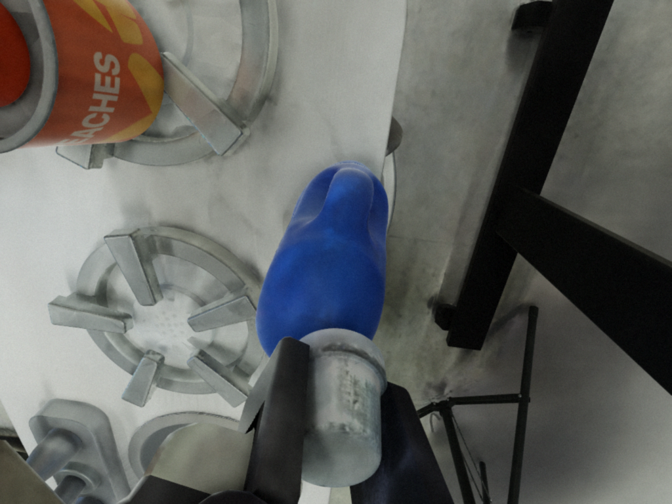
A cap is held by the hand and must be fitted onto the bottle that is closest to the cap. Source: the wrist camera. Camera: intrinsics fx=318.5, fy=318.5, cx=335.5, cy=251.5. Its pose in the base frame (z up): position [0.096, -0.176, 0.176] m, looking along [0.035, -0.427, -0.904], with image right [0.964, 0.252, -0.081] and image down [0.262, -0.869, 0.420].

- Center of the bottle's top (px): [311, 344]
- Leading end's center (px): [335, 366]
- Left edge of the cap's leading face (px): [287, 359]
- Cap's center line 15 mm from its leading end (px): [333, 417]
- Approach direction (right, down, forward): [0.08, -0.42, 0.90]
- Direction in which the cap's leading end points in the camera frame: [0.03, -0.43, 0.90]
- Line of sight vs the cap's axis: 45°
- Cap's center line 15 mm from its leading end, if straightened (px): [330, 416]
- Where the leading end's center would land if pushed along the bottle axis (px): [337, 354]
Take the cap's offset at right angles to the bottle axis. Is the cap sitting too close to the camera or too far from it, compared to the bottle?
Too far
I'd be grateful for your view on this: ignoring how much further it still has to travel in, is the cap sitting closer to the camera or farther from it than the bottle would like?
farther
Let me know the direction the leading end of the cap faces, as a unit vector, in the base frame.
[-0.05, -0.01, -1.00]
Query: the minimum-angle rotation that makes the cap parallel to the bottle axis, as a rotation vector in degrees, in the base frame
[0, -3, 0]
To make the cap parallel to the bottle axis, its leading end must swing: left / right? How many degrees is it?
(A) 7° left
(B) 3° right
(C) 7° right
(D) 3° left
B
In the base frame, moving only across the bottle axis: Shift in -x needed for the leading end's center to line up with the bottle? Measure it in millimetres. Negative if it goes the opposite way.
7.4
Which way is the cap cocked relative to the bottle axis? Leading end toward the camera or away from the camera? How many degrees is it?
0°
